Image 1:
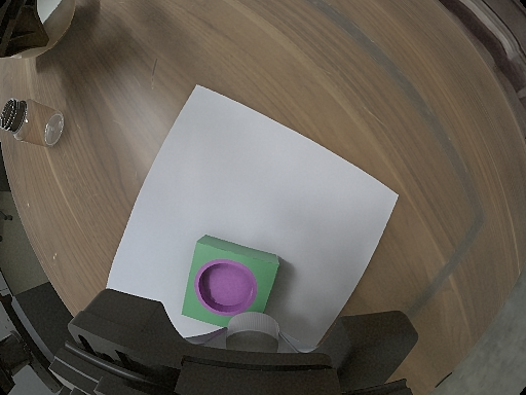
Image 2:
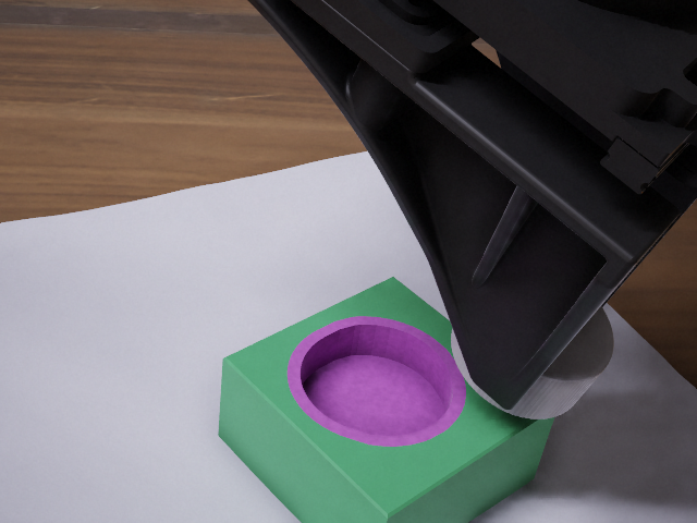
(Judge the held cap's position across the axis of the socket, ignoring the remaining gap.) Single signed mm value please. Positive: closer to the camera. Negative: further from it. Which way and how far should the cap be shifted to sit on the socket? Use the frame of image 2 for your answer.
10
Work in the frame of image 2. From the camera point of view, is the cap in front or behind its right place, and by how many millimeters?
Behind, 10 mm
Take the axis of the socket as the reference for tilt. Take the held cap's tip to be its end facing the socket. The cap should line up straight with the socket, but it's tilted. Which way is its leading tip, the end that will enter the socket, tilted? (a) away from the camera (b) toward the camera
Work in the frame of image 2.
a
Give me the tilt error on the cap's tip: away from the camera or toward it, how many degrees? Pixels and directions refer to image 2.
Away from the camera, 7.5°
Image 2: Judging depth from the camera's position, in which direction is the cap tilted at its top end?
Toward the camera's position
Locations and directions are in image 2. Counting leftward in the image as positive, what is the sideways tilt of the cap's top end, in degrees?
-13.5°
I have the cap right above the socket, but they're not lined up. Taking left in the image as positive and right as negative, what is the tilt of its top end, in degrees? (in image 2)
-13.5°
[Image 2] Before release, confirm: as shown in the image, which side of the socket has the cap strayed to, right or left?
Right
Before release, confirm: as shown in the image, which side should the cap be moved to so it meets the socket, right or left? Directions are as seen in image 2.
Left
